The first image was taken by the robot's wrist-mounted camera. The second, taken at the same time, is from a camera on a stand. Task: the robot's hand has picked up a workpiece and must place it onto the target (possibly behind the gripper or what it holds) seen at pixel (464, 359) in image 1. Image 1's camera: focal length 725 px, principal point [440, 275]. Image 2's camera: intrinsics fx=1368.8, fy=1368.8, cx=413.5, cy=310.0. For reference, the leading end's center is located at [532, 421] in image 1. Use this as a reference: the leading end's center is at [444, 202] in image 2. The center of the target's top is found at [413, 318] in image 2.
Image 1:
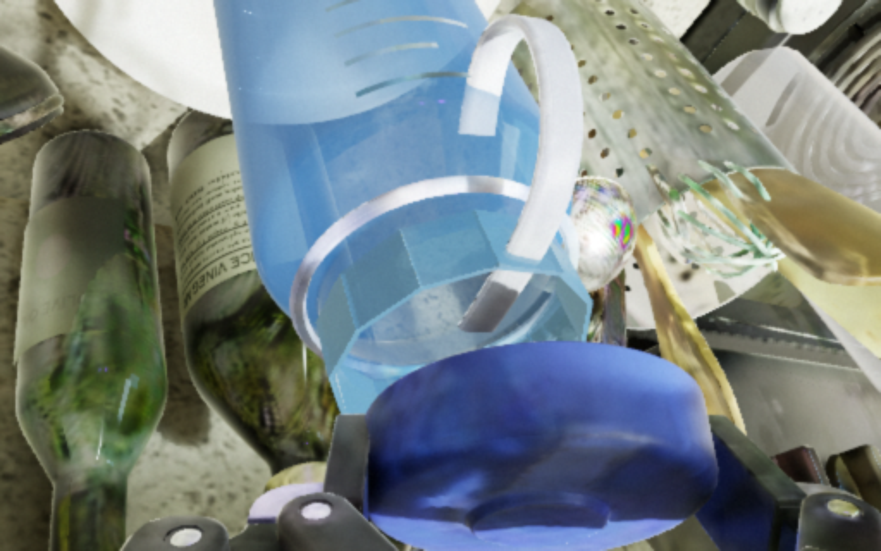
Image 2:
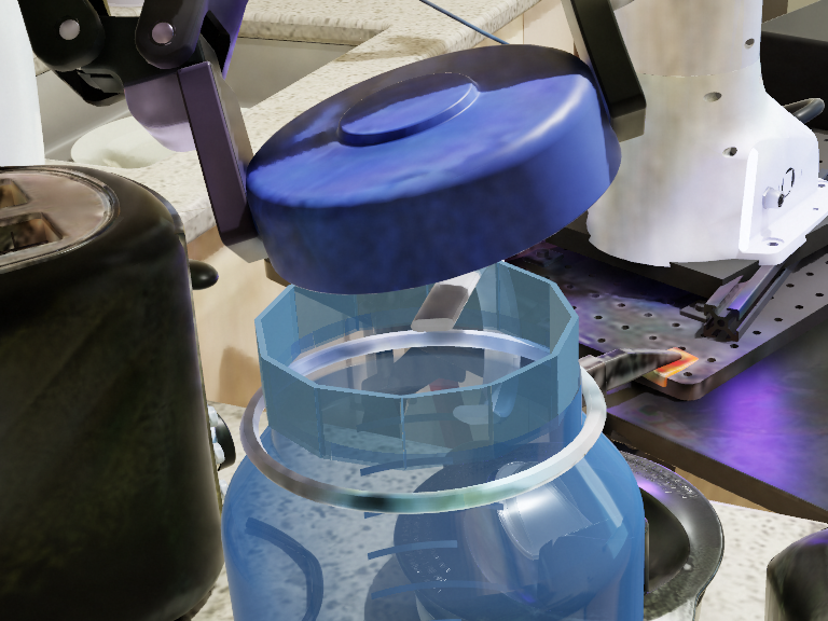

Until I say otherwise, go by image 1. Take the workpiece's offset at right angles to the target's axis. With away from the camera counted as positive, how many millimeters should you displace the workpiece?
2.9 mm

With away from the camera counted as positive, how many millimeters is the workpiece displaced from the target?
-2.9 mm
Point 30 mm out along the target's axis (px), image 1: [507, 470]
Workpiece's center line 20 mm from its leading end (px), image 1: [541, 512]
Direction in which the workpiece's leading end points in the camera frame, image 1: [-0.02, -0.80, 0.60]
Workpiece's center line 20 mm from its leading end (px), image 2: [414, 115]
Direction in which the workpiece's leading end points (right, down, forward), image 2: [0.31, 0.82, 0.48]
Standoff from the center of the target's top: 22.8 mm
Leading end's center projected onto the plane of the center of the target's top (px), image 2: [448, 304]
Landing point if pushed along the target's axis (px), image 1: [497, 339]

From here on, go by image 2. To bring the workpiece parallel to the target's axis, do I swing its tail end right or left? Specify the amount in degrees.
Right, 15 degrees

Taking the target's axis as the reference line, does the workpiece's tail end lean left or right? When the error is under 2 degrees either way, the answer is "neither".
Left
